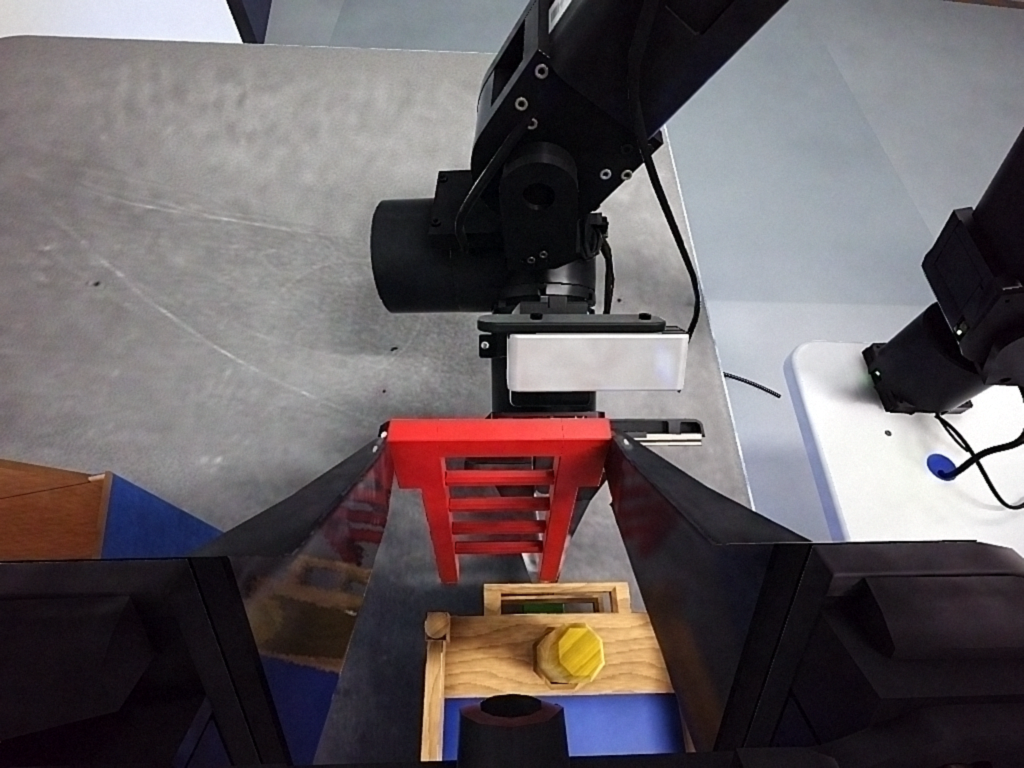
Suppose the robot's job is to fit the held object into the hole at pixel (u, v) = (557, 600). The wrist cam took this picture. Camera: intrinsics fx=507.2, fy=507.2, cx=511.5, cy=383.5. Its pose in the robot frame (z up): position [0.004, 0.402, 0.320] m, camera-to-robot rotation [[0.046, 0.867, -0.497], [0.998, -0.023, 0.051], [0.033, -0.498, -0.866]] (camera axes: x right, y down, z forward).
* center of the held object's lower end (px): [498, 577]
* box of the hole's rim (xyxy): [497, 586, 616, 614]
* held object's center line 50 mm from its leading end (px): [499, 520]
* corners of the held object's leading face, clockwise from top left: [445, 572], [551, 570], [552, 582], [444, 584]
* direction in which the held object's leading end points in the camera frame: [-0.02, 0.67, 0.74]
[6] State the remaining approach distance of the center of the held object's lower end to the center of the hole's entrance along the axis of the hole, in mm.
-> Unclear from nearly end-on: probably 0 to 23 mm. A look from the side would settle it.
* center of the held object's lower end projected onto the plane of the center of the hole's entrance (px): [498, 581]
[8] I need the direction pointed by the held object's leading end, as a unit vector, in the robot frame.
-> [0.21, 0.00, -0.98]
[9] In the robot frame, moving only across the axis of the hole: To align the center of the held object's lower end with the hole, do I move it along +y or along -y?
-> +y
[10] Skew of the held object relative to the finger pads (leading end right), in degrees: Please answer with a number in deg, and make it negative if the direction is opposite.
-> -1
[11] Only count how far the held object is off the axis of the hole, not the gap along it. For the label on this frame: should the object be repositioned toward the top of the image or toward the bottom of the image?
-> Bottom
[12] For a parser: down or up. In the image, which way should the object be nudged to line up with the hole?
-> down
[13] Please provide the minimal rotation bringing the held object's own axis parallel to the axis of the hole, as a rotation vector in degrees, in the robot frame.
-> [0, 12, 0]
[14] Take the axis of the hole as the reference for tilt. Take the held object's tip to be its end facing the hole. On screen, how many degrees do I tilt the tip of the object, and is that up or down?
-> 12°, up
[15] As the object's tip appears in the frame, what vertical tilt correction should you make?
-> Tip tilted up
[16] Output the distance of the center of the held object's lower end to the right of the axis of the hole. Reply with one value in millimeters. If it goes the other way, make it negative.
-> -25
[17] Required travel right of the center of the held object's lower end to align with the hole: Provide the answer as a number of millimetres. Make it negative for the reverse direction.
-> 25
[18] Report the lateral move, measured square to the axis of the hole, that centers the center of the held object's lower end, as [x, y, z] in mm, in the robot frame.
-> [8.5, 24.5, 0.0]
